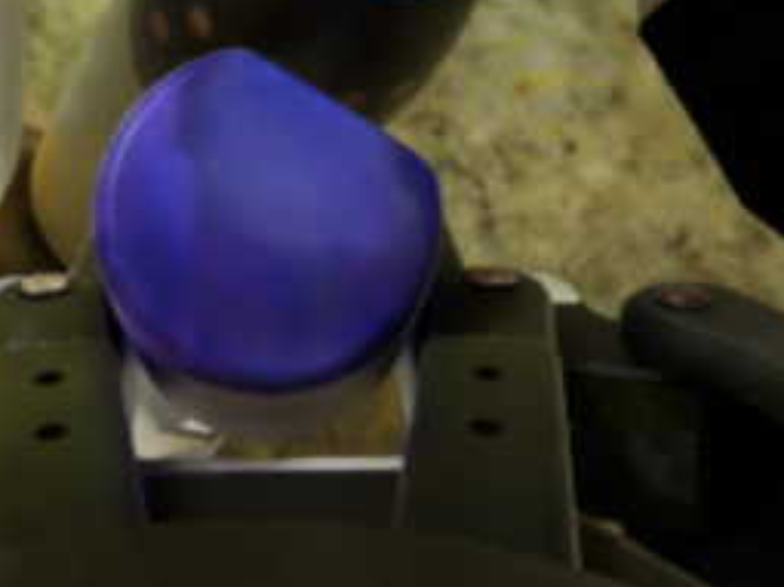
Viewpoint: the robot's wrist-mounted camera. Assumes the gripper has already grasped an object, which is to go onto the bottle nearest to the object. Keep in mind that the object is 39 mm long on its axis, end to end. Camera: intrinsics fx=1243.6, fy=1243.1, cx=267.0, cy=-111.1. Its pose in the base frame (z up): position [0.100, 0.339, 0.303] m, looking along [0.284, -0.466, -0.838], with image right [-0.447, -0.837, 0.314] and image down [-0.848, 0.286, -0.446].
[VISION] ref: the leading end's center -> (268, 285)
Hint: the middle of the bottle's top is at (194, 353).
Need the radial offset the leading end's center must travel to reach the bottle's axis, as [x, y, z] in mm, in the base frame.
[-3.2, 1.5, 0.0]
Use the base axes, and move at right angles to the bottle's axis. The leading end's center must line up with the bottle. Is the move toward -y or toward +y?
+y
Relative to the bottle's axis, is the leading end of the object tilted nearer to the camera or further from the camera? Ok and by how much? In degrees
Further, 16 deg
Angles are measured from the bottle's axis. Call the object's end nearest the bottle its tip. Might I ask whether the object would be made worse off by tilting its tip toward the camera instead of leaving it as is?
No
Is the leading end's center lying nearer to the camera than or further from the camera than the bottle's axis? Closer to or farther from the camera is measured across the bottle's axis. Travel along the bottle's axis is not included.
Further
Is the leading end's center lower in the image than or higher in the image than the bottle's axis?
Higher
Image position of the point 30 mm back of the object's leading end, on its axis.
(268, 224)
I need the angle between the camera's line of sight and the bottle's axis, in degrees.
17 deg
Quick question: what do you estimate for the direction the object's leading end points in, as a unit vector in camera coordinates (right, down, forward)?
[0.00, 0.48, 0.88]
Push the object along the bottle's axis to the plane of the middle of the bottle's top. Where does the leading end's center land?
(193, 327)
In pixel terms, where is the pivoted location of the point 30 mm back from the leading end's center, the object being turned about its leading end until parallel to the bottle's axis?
(361, 232)
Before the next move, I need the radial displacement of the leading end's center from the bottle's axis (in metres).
0.0035 m
